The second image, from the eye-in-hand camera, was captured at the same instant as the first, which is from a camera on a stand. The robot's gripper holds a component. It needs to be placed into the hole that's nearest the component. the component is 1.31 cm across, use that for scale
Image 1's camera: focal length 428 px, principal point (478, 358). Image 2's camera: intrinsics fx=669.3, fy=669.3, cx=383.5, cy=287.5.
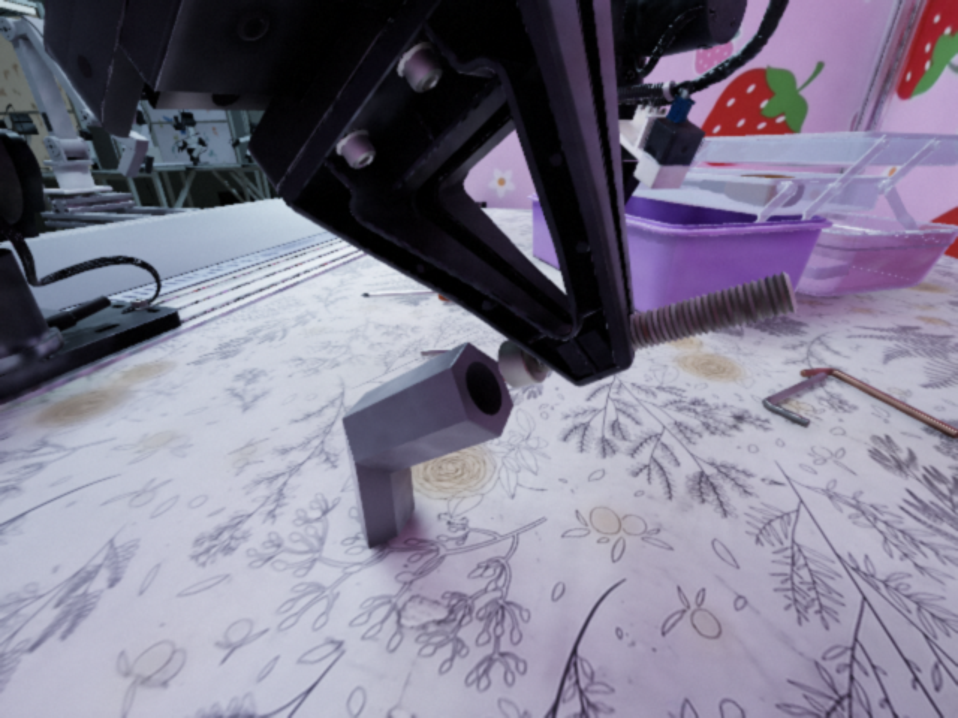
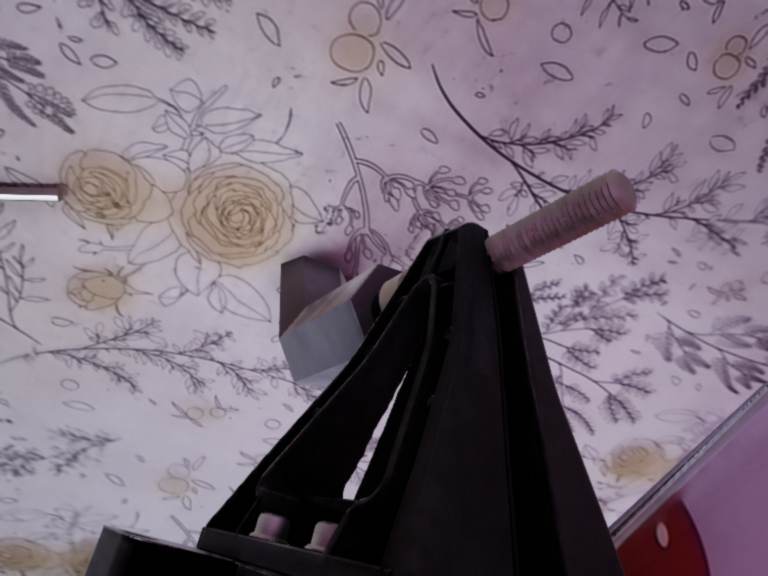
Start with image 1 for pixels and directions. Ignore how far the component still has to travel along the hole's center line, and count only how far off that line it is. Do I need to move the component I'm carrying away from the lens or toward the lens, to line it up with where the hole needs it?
I need to move it toward the lens.
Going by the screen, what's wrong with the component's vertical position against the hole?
It's high
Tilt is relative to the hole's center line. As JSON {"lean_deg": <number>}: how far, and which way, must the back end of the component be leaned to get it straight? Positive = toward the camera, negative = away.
{"lean_deg": -3.0}
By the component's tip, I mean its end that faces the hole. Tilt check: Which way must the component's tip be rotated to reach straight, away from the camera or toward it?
The tip must be rotated 3.0° toward the camera.
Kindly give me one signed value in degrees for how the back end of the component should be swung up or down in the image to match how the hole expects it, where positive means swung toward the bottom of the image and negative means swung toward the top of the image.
-7.7°
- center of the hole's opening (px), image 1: (484, 387)
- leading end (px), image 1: (510, 364)
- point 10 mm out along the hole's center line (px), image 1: (514, 375)
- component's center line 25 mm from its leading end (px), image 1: (598, 341)
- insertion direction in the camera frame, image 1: [-0.77, 0.36, 0.53]
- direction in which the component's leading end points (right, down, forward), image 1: [-0.79, 0.22, 0.58]
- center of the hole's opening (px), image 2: (397, 313)
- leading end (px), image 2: (399, 306)
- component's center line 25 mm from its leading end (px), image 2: (472, 268)
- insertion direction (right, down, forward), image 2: [-0.51, 0.27, 0.82]
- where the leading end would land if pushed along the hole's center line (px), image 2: (381, 314)
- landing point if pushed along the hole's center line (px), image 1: (486, 375)
